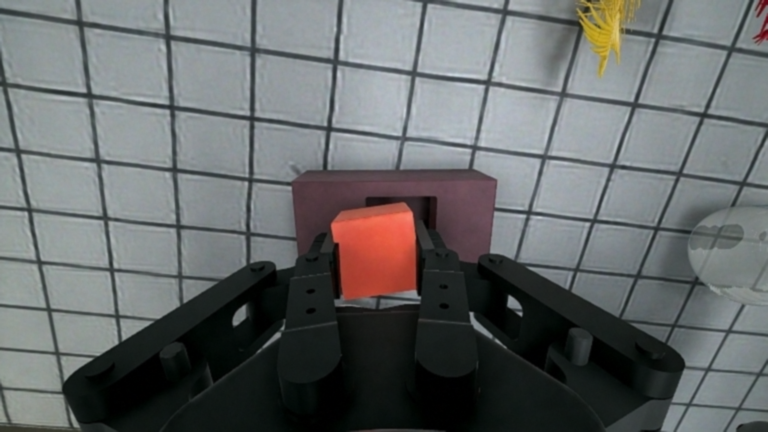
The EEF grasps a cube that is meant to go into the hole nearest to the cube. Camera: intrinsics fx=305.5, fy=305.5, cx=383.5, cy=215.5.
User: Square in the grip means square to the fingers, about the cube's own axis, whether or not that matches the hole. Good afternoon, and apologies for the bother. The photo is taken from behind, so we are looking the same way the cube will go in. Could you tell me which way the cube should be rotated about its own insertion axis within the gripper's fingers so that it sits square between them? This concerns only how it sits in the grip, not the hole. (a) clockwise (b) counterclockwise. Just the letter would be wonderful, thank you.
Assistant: a
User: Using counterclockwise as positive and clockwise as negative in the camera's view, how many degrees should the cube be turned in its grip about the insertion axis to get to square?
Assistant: -6.6°
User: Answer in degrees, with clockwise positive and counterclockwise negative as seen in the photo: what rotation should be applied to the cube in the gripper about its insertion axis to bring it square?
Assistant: +6.6°
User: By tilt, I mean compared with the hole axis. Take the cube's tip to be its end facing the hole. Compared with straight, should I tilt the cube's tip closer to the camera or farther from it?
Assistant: Closer to the camera.
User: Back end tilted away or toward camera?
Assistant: toward
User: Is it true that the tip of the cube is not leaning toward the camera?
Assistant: Yes
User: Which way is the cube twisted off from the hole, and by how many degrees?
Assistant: Counterclockwise, 7.8°
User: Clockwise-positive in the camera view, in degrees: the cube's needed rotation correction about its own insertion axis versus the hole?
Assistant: 7.8°
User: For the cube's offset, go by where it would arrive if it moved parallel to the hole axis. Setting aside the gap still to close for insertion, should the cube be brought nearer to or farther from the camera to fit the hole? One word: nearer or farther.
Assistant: nearer
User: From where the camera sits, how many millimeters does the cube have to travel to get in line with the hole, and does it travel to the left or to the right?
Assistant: 13 mm, to the right
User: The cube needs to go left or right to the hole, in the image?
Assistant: Right
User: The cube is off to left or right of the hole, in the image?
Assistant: Left
